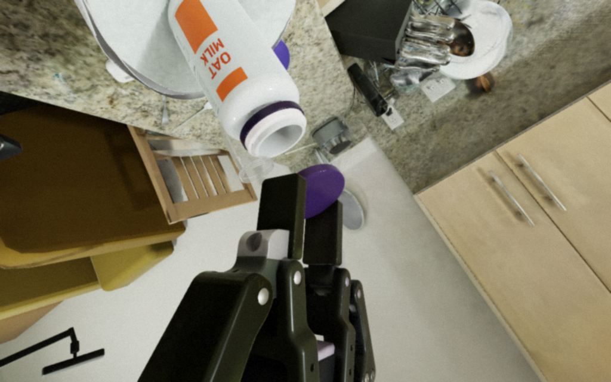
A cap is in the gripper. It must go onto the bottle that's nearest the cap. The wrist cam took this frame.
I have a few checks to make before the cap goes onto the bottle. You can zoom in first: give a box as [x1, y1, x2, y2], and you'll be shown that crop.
[230, 90, 370, 230]
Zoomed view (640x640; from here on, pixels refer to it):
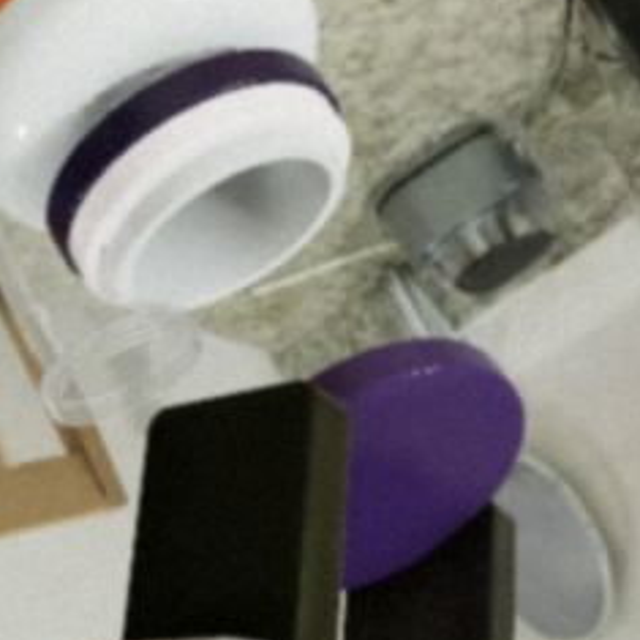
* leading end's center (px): [366, 461]
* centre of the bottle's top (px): [234, 236]
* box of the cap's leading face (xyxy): [217, 336, 506, 567]
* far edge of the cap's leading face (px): [408, 529]
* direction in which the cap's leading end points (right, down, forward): [-0.43, -0.71, 0.56]
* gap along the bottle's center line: 3.27 cm
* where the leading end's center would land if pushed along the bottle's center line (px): [234, 237]
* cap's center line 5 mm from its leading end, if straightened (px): [388, 497]

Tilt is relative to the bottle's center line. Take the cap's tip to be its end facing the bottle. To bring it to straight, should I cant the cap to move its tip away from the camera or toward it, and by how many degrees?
Tip toward the camera, 23°

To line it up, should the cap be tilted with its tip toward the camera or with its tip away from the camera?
Tilt it 23° with its tip toward the camera.
